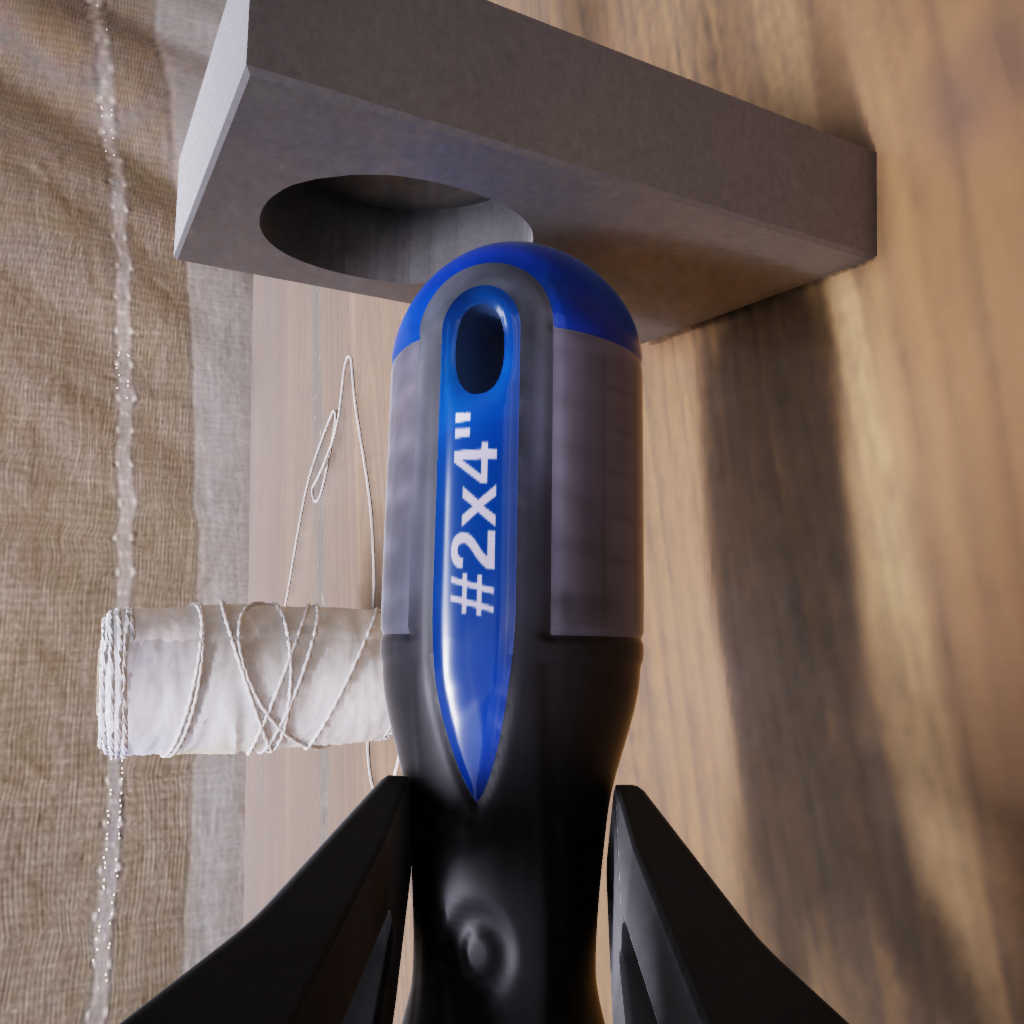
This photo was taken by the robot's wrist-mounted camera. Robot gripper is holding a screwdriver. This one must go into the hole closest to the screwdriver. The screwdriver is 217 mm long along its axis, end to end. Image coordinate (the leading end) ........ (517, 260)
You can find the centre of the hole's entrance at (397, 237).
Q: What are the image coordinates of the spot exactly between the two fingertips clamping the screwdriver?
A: (510, 819)
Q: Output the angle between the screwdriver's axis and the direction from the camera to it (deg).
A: 63 degrees
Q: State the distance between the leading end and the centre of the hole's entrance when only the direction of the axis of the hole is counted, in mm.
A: 4 mm
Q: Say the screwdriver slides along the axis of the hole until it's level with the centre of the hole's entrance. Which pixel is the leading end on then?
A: (518, 236)
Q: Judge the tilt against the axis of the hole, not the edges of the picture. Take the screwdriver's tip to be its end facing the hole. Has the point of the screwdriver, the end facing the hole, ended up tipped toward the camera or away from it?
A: Away from it
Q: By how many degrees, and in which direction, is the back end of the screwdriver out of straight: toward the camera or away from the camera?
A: 6°, toward the camera
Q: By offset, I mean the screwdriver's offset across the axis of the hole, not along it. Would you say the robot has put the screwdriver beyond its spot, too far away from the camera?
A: No
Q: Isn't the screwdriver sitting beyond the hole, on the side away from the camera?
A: No
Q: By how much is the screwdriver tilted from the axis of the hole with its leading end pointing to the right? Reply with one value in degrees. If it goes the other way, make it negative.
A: 0
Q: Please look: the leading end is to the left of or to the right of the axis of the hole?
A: Right
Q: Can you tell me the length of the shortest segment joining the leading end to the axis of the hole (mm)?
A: 17 mm
